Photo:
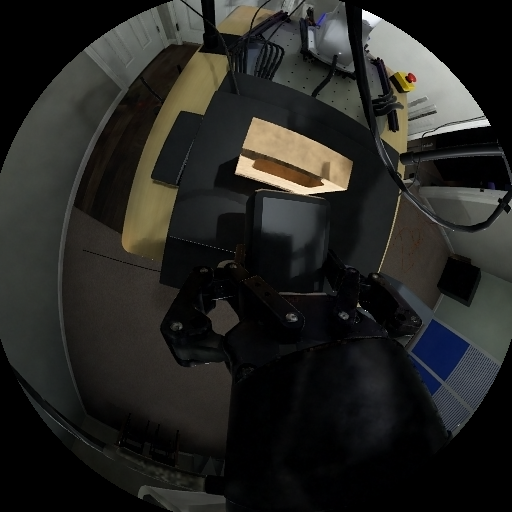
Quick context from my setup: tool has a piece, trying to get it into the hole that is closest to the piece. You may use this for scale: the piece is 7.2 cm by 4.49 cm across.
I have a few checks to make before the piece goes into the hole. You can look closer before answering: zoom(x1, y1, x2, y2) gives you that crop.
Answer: zoom(150, 80, 410, 340)
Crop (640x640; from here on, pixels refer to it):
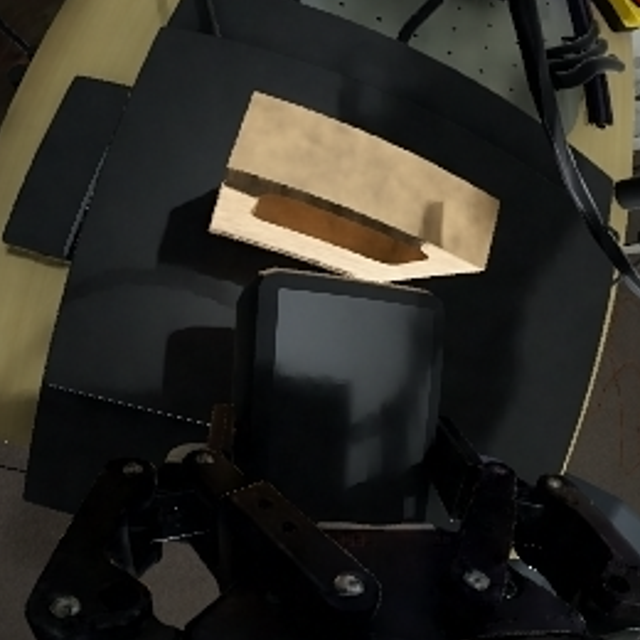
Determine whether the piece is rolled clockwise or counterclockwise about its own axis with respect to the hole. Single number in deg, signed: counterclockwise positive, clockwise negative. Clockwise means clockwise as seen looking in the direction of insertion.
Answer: 0
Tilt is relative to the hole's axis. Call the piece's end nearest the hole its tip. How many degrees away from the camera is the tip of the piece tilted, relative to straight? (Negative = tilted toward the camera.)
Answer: 3°
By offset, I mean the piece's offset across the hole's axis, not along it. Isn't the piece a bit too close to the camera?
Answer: Yes
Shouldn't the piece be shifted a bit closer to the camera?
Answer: No
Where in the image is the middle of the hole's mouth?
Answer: [337, 232]
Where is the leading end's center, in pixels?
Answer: [339, 284]
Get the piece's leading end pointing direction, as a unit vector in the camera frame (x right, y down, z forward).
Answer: [0.06, -0.99, -0.14]
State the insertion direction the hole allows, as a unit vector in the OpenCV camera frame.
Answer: [0.28, -0.94, -0.20]
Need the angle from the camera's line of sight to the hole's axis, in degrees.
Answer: 75
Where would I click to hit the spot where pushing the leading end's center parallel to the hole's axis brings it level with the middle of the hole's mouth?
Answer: [357, 222]
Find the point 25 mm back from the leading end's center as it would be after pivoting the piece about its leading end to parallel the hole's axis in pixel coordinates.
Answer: [320, 348]
